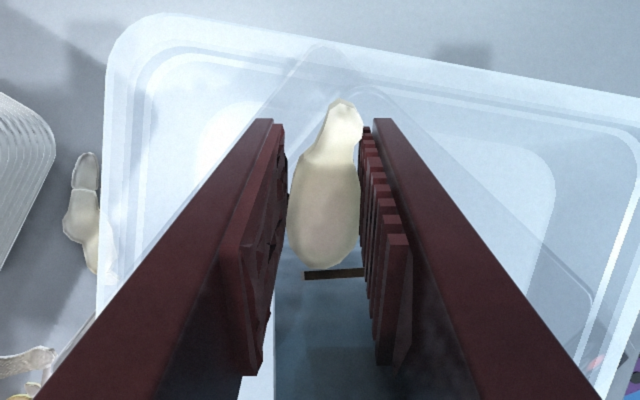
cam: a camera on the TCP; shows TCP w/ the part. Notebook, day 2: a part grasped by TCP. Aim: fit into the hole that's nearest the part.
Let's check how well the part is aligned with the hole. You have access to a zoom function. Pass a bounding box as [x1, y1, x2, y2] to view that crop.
[160, 60, 450, 350]
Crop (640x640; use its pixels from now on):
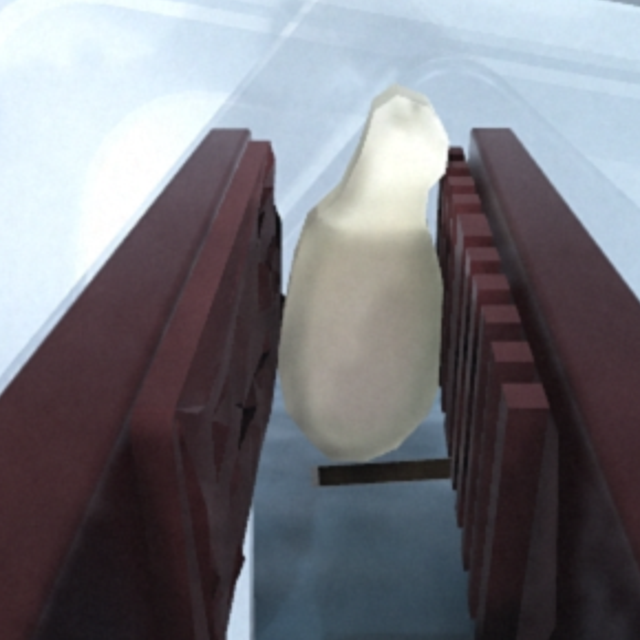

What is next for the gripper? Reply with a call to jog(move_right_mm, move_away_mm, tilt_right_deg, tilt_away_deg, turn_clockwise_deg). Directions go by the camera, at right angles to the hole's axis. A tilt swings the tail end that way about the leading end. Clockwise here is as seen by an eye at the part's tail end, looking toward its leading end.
jog(5.4, 1.5, -8, 10, 2)

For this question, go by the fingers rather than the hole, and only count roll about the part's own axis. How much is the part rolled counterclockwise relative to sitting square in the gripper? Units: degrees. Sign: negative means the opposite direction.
10
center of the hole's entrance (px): (406, 470)
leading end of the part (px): (352, 454)
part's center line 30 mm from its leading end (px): (394, 149)
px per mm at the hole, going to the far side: 4.1
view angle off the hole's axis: 66°
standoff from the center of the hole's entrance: 2.3 mm
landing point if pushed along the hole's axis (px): (352, 476)
